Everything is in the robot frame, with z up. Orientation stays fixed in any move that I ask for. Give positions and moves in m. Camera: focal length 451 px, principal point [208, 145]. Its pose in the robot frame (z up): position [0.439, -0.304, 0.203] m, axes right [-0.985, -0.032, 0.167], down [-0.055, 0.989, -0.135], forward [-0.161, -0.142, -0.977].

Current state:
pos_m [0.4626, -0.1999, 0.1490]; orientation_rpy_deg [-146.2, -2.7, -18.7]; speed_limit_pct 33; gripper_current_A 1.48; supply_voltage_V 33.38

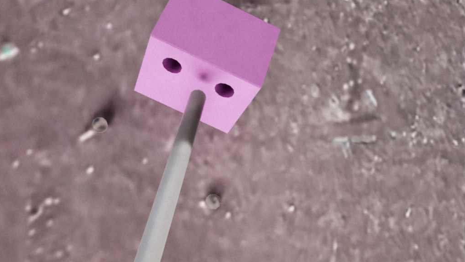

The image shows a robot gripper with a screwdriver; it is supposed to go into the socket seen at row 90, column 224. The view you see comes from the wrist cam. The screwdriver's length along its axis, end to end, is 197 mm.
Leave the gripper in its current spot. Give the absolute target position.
[0.4626, -0.1999, 0.1490]

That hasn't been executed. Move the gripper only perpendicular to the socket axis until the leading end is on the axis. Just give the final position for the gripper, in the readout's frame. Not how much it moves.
[0.4560, -0.1970, 0.1480]
